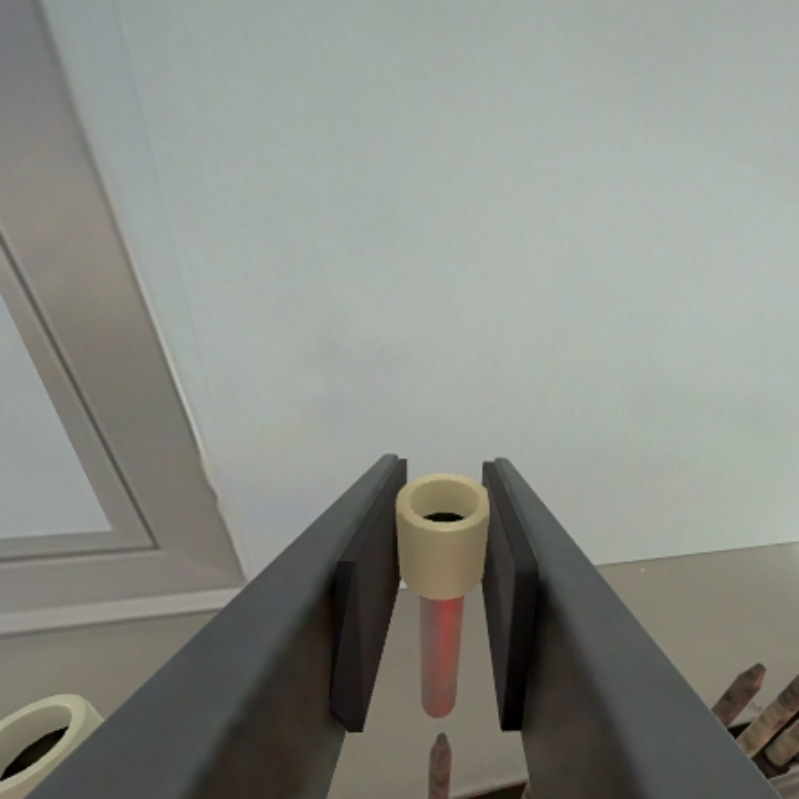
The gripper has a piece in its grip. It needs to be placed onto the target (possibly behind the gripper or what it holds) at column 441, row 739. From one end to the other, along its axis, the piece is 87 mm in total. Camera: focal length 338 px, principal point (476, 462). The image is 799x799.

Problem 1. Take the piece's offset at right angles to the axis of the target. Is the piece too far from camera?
Yes

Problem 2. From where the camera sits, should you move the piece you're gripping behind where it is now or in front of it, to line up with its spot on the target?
In front

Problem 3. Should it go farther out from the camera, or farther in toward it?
Farther in toward the camera, 3 mm.

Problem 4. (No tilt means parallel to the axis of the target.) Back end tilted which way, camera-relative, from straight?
Toward the camera.

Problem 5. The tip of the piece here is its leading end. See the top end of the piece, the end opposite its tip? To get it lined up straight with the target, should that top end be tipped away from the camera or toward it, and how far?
Away from the camera, 2 degrees.

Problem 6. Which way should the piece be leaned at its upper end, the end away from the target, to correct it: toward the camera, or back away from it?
Back away from it

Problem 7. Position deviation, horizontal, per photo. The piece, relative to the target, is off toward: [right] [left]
Left

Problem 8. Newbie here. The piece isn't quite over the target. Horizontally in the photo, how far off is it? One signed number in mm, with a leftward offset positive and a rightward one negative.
+2 mm

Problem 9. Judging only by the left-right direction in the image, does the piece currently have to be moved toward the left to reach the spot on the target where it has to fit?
No
